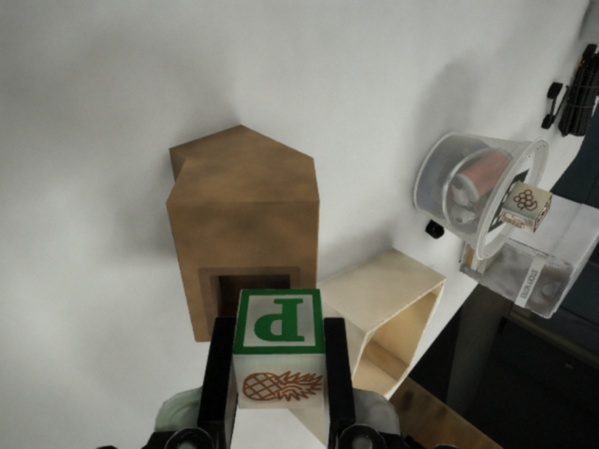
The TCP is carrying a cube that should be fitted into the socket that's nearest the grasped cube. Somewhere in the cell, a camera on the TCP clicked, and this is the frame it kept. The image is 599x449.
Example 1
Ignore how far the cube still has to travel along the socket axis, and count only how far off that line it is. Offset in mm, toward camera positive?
11.2 mm
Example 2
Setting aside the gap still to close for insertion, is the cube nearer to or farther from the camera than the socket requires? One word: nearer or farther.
nearer
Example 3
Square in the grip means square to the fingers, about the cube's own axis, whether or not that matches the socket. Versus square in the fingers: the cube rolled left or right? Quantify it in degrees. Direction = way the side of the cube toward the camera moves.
left, 0.2°
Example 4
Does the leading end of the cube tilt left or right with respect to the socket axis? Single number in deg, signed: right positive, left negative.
1.0
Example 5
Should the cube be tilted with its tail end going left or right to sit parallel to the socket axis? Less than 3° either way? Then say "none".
none
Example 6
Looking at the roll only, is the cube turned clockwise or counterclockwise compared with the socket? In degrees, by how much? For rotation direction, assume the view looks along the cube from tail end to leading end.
0.0°
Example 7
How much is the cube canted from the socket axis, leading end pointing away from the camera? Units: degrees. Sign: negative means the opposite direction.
-0.5
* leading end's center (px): (281, 315)
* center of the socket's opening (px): (252, 303)
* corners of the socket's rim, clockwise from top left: (208, 275), (290, 274), (290, 329), (217, 330)
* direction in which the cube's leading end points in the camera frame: [-0.02, -0.57, 0.82]
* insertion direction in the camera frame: [-0.04, -0.56, 0.83]
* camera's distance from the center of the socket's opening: 17.8 cm
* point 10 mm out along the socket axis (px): (250, 321)
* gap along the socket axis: 0.0168 m
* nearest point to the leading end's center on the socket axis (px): (249, 334)
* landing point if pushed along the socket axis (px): (281, 285)
